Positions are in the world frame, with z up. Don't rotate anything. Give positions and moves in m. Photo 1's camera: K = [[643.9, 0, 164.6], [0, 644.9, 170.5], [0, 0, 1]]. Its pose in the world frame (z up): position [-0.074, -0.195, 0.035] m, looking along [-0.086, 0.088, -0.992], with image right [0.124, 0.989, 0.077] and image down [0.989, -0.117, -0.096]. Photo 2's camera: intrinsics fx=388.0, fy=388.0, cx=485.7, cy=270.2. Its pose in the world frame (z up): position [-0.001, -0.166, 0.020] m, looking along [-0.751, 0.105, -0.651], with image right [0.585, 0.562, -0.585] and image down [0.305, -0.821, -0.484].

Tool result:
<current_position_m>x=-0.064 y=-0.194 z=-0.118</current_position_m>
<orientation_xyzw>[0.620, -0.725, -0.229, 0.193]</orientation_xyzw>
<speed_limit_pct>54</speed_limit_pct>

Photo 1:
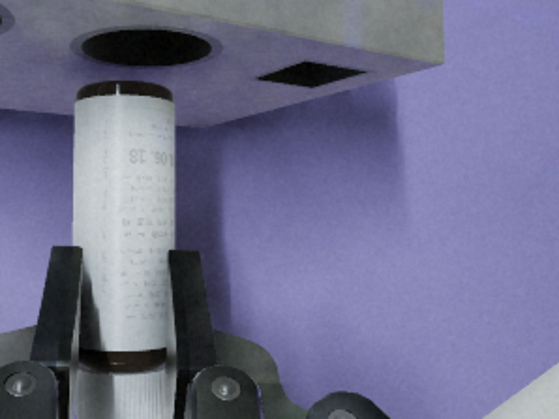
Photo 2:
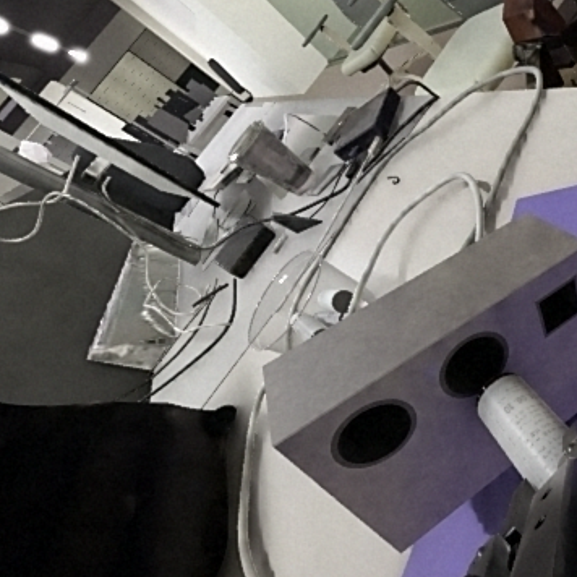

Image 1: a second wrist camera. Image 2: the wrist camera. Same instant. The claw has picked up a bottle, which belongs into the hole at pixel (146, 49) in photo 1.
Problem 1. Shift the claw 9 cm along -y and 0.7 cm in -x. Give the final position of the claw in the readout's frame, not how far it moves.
x=-0.071 y=-0.284 z=-0.118

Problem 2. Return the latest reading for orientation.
[0.620, -0.725, -0.229, 0.193]
